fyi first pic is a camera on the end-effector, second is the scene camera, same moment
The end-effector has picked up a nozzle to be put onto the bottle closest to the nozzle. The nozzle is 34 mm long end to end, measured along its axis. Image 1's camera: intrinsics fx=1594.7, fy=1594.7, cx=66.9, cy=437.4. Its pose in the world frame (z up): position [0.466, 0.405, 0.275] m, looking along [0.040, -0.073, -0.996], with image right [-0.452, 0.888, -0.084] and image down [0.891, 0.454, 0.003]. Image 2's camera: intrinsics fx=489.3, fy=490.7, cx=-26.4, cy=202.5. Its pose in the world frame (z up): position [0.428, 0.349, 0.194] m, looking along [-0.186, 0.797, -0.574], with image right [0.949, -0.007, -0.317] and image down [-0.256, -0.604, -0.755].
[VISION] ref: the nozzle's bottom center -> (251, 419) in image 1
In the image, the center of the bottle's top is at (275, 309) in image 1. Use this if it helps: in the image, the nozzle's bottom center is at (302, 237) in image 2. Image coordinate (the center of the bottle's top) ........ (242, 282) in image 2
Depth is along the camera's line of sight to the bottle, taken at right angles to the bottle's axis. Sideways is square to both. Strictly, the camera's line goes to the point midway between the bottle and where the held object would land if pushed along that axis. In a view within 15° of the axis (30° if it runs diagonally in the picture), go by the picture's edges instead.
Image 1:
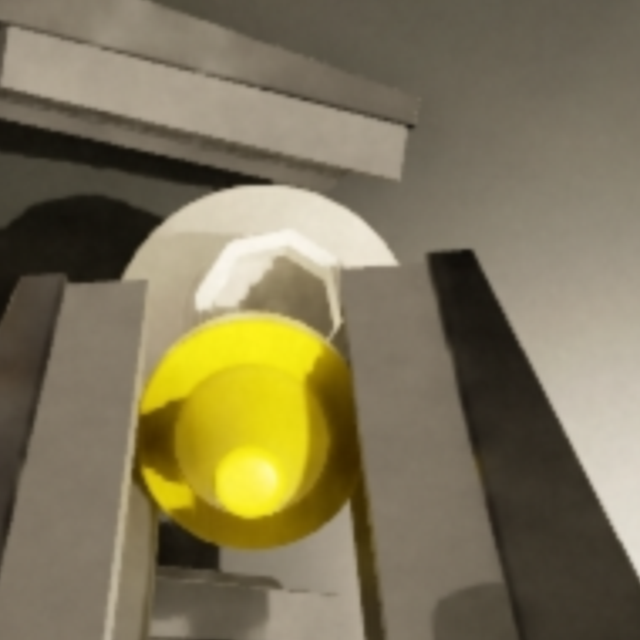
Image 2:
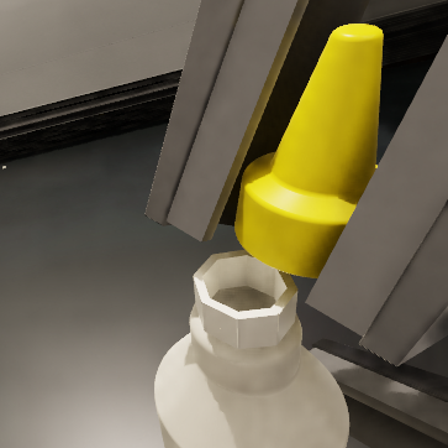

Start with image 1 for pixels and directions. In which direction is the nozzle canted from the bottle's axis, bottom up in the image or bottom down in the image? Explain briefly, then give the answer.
Bottom at (251, 419)
30 mm back along its center line: (250, 473)
If it were straight, that would be at (264, 415)
The difference has a component of 58.2 px down in the image
At about 13.57 px/mm, that's 58.2 / 13.57 = 4.3 mm
Its rear end leans asin(4.3 / 30) = 8° that way, so its bottom points up in the image
=> Up
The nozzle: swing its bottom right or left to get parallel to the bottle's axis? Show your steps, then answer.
Bottom at (251, 419)
30 mm back along its center line: (250, 473)
If it were straight, that would be at (264, 415)
The difference has a component of 14.3 px left
At about 13.66 px/mm, that's 14.3 / 13.66 = 1.0 mm
Its rear end leans asin(1.0 / 30) = 2° that way, so its bottom points right
=> Left
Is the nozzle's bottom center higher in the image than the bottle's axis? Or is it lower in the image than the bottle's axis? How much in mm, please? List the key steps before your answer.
Bottom at (251, 419), bottle at (275, 309)
Gap along the axis ≈ 4.5 mm
Pushed straight on, it lands at (250, 419)
Its miss has a component of 110.2 px down in the image
Scale that way ≈ 10.52 px/mm
Offset = 110.2 / 10.52 = 10.5 mm
=> Lower, 10.5 mm
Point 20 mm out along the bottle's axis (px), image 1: (287, 290)
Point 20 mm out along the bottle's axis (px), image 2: (242, 190)
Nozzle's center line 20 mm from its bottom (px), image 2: (331, 128)
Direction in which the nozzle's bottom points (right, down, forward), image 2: [0.18, 0.80, 0.57]
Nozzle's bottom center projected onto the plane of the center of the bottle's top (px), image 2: (300, 256)
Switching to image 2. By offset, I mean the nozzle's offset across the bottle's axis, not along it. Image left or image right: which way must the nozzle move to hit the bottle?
Image left
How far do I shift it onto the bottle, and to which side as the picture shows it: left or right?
8.1 mm to the left
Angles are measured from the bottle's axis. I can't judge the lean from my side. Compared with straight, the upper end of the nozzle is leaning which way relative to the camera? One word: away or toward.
away
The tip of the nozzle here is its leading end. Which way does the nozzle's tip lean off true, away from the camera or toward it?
Toward
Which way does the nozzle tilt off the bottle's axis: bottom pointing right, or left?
Left
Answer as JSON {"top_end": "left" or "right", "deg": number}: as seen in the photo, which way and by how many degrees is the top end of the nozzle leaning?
{"top_end": "right", "deg": 6}
